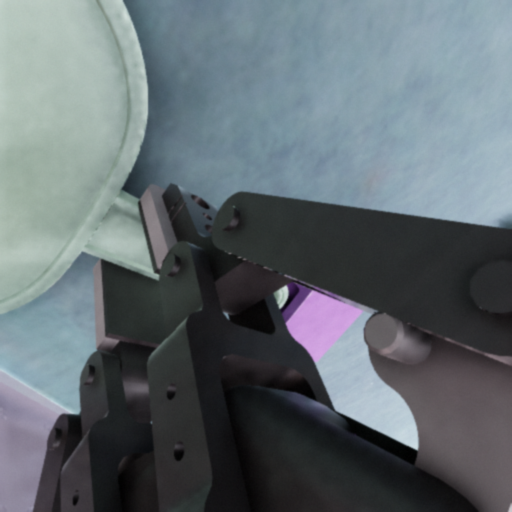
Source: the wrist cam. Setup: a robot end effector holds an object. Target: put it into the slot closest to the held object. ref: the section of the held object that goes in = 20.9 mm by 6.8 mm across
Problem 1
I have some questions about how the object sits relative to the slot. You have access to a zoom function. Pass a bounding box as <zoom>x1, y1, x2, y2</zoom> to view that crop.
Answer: <zoom>210, 270, 310, 370</zoom>
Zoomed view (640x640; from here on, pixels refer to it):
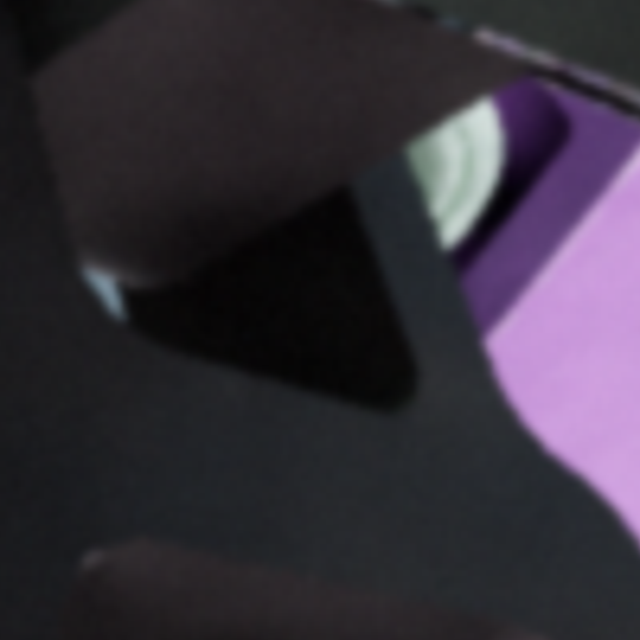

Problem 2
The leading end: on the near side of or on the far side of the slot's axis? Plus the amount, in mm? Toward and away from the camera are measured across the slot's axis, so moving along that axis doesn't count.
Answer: Near side, 0.5 mm

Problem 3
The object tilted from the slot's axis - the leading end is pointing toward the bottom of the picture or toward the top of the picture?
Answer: Down

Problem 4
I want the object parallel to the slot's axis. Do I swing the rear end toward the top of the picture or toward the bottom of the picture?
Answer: Down
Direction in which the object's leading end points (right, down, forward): [0.74, 0.39, 0.56]
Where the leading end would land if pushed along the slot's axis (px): [465, 206]

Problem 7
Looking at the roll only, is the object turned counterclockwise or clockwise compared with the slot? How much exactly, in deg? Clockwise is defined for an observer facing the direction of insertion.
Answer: Counterclockwise, 1°
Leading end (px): [449, 204]
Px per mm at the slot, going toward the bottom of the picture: 15.3
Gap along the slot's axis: 1.4 mm
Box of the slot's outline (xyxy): [351, 50, 577, 361]
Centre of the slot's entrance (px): [459, 208]
